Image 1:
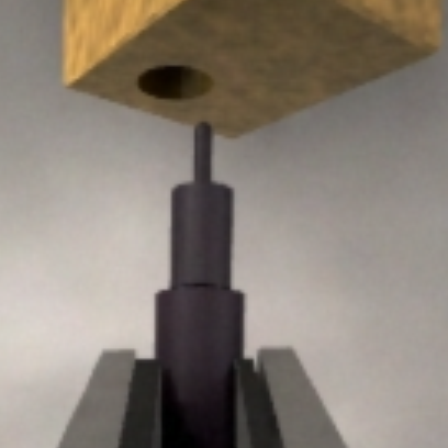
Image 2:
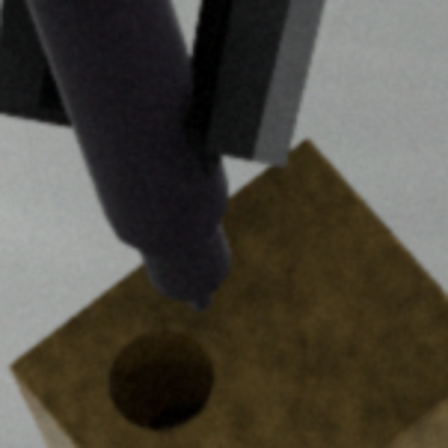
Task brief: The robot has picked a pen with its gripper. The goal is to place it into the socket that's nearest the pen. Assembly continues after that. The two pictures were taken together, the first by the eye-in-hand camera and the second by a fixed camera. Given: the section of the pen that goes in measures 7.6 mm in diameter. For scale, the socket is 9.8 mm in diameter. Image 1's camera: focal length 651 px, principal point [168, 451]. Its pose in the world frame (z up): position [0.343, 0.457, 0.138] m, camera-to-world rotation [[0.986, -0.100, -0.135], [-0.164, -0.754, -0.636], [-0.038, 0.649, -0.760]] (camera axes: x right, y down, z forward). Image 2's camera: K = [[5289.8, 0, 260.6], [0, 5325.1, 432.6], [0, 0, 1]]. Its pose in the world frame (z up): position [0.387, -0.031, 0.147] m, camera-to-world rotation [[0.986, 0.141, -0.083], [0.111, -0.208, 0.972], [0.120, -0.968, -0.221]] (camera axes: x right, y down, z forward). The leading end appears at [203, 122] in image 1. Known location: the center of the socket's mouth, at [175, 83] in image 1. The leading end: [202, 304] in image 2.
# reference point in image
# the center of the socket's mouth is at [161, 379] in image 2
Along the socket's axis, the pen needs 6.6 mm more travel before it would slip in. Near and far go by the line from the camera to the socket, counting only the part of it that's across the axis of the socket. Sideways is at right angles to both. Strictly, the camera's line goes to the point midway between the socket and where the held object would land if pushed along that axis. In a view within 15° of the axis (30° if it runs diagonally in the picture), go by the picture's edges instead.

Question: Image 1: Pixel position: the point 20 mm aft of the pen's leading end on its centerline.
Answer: [200, 289]

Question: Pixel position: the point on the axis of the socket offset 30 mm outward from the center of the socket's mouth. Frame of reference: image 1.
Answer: [170, 320]

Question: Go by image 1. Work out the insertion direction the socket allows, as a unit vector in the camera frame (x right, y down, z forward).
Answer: [0.02, -0.99, -0.11]

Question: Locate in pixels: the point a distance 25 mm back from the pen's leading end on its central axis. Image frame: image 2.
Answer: [158, 174]

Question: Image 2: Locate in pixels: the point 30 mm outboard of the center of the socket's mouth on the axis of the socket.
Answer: [101, 238]

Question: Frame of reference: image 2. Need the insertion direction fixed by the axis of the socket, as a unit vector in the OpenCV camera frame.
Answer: [0.16, 0.39, 0.91]

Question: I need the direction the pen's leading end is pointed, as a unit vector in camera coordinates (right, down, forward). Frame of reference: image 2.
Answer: [0.14, 0.42, 0.90]

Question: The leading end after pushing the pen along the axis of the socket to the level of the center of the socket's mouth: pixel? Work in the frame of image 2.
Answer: [214, 334]

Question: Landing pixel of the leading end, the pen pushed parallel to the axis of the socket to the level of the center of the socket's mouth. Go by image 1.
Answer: [205, 64]

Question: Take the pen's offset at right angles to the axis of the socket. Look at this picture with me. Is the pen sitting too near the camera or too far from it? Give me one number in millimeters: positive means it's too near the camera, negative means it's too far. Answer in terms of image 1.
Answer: +5 mm

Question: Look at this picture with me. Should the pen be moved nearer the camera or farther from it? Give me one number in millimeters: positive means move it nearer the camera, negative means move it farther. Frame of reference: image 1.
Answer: -5 mm

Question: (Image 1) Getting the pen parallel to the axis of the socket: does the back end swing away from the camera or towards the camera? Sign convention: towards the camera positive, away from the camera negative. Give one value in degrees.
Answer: -2

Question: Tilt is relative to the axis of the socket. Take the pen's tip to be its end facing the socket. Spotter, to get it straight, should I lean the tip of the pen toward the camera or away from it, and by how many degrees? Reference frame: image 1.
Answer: Toward the camera, 2°

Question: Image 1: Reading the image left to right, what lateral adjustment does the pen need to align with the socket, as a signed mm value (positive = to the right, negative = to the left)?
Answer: -4 mm

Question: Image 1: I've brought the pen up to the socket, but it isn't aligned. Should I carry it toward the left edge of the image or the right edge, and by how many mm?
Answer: The left edge, 4 mm

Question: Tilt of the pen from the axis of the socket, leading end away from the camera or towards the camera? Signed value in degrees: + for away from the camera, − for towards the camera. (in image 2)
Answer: -1

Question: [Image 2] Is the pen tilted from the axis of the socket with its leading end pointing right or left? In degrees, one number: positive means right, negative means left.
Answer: -1
